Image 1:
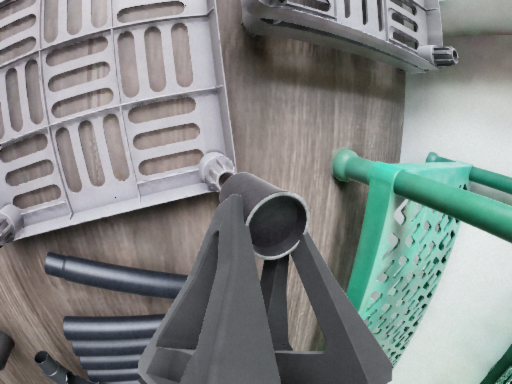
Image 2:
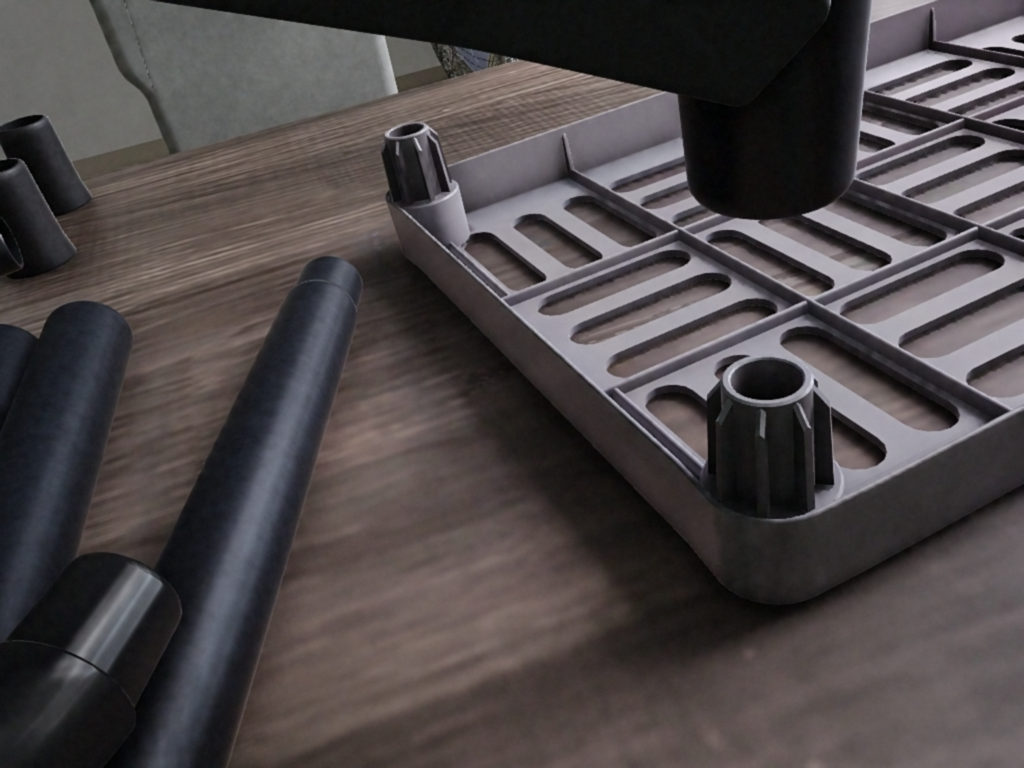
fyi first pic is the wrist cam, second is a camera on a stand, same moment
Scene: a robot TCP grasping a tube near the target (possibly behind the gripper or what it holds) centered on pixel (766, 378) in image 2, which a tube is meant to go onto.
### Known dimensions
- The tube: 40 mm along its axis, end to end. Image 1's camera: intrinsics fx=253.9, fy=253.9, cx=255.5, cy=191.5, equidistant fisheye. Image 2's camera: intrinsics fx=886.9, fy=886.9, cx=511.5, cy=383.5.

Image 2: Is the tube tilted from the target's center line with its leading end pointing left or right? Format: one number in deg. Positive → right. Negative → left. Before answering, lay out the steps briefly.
Leading end at [769, 184]
10 mm back along its center line: [768, 116]
If it were straight, that would be at [768, 115]
The difference has a component of 0.1 px right
At about 7.76 px/mm, that's 0.1 / 7.76 = 0.0 mm
Its back end leans asin(0.0 / 10) = 0° that way
Answer: 0

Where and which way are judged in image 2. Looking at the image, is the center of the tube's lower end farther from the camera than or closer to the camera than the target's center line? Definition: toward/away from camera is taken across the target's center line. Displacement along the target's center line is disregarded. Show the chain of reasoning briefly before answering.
Image 2: leading end at [769, 184], target at [766, 378]
Image 1: leading end at [240, 193], target at [227, 181]
Let g be the gap along the axis, d the offset away from image 2's camera, and s the offset to the right in image 2
s ≈ 0.8 mm
In image 2 it looks 27.3 mm out along the axis: 0.81 g + 0.58 d = 27.3
In image 1 it looks 8.8 mm out along the axis: 0.36 g - 0.89 d - 0.27 s = 8.8
Solving: g = 31.8 mm, d = 2.7 mm
Answer: farther

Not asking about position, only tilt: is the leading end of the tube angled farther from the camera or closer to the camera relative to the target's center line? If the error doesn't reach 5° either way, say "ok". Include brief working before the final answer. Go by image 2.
If it were straight, the tube would be seen about 66° from end-on
It's seen about 63° from end-on
Its back end leans 66 - 63 = 3° closer to the camera, so its leading end points farther from the camera
Answer: ok
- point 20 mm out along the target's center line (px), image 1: [237, 190]
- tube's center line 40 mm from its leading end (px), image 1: [279, 228]
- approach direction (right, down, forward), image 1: [-0.36, -0.29, 0.89]
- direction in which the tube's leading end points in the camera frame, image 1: [-0.41, -0.31, 0.86]
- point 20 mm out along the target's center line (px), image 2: [764, 266]
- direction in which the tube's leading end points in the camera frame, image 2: [0.18, 0.78, 0.60]
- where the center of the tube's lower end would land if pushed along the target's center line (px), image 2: [772, 368]
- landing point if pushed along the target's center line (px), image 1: [224, 178]

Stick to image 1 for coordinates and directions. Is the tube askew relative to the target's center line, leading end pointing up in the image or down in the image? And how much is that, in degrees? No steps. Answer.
up, 2°
